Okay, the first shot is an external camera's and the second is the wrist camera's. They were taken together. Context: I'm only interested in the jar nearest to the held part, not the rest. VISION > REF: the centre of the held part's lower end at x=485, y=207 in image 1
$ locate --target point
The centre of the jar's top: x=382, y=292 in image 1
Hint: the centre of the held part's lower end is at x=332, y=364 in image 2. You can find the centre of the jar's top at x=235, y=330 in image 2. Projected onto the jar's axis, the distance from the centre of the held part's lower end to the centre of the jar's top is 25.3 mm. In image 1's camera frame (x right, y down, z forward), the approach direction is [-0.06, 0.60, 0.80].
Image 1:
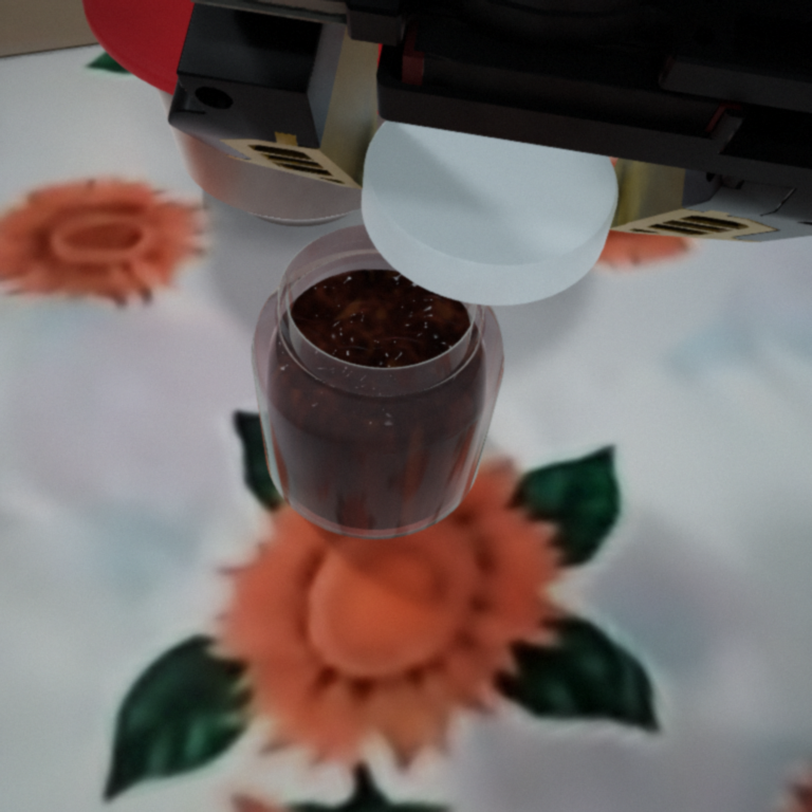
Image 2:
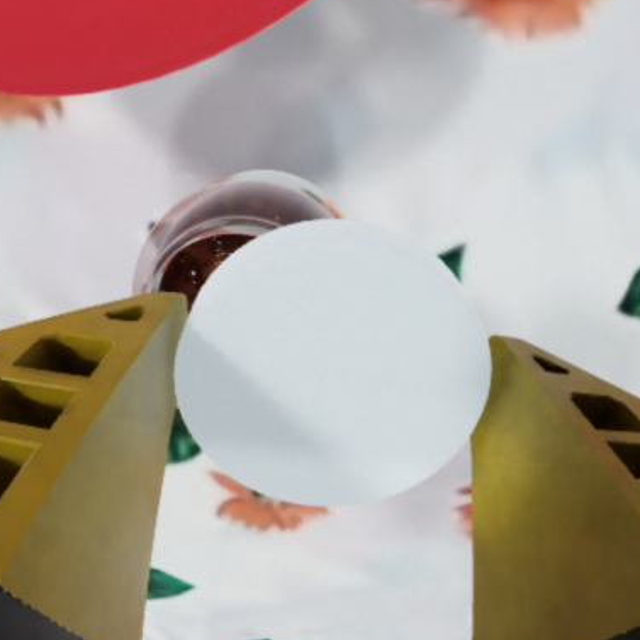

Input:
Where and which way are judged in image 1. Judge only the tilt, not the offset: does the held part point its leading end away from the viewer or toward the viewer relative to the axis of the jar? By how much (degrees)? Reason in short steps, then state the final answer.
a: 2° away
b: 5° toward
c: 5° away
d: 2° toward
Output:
If it were straight, the held part would be seen about 50° from end-on
It's seen about 45° from end-on
Its rear end leans 50 - 45 = 5° toward the viewer, so its leading end points away from the viewer
Answer: c
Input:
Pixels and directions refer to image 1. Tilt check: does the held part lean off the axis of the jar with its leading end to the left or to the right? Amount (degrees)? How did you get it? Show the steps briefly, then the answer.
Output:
Leading end at x=485, y=207
10 mm back along its center line: x=491, y=174
If it were straight, that would be at x=491, y=172
The difference has a component of 0.9 px to the right
At about 4.56 px/mm, that's 0.9 / 4.56 = 0.2 mm
Its rear end leans asin(0.2 / 10) = 1° that way, so its leading end points to the left
Answer: 1° left
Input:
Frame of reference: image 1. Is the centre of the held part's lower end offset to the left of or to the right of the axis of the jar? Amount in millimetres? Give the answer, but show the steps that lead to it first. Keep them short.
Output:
Leading end at x=485, y=207, jar at x=382, y=292
Gap along the axis ≈ 25.3 mm
Pushed straight on, it lands at x=472, y=285
Its miss has a component of 88.7 px to the right
Scale that way ≈ 4.03 px/mm
Offset = 88.7 / 4.03 = 22.0 mm
Answer: 22.0 mm right
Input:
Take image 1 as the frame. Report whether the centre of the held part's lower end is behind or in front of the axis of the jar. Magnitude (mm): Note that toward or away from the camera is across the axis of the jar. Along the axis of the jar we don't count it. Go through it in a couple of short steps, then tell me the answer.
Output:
Image 1: leading end at x=485, y=207, jar at x=382, y=292
Image 2: leading end at x=332, y=364, jar at x=235, y=330
Let g be the gap along the axis, d the offset away from image 1's camera, and s the offset to the right in image 1
s ≈ 22.0 mm
In image 1 it looks 20.7 mm out along the axis: 0.69 g + 0.72 d - 0.05 s = 20.7
In image 2 it looks -0.4 mm out along the axis: 0.42 g - 0.87 d - 0.27 s = -0.4
Solving: g = 25.4 mm, d = 5.9 mm
Answer: 5.9 mm behind
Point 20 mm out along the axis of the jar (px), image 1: x=385, y=231
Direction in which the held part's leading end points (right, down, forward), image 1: [-0.07, 0.52, 0.85]
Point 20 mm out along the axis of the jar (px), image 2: x=221, y=369
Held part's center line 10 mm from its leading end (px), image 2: x=334, y=395
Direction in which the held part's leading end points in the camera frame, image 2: [-0.08, -0.52, 0.85]
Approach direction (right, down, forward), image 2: [-0.07, -0.43, 0.90]
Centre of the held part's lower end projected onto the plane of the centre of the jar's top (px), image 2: x=329, y=315
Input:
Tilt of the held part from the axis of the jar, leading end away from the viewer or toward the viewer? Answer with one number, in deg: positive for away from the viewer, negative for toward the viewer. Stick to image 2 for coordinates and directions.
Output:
-5
